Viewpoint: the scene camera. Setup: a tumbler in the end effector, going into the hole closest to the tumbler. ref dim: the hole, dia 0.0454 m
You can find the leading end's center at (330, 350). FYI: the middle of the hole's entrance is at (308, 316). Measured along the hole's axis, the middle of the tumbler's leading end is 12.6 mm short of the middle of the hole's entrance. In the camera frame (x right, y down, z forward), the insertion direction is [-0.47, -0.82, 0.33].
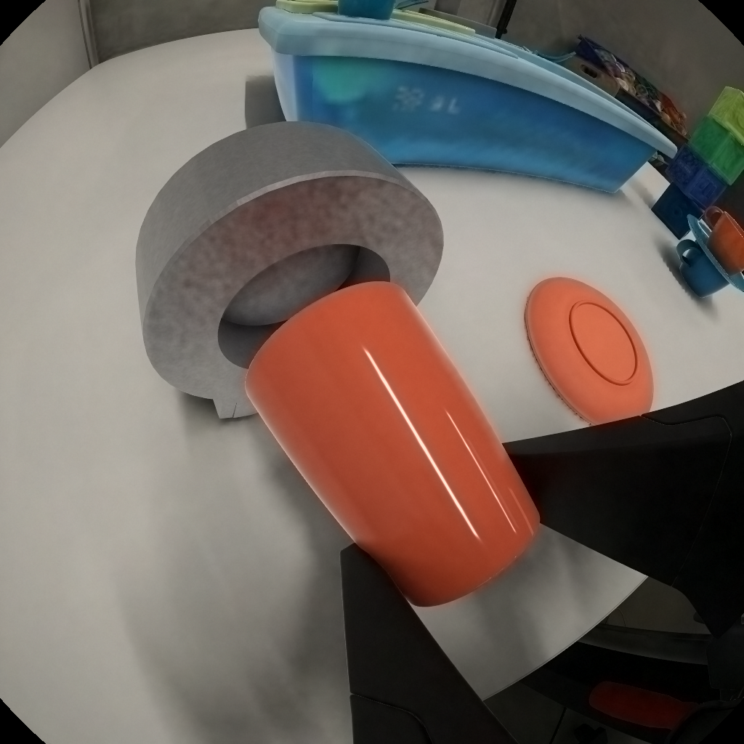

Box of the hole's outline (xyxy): [217, 243, 390, 370]
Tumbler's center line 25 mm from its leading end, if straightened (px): (385, 452)
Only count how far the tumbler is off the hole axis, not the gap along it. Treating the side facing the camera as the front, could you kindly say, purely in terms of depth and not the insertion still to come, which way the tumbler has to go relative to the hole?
Toward the back
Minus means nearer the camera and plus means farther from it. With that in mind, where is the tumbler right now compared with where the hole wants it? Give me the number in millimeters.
-3.6 mm
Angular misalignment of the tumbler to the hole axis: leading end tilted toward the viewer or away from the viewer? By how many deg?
2° toward
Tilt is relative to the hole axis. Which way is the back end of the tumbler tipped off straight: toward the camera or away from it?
The back end is tipped away from the camera.
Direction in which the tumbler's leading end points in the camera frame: [-0.55, -0.78, 0.29]
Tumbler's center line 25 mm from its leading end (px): (396, 446)
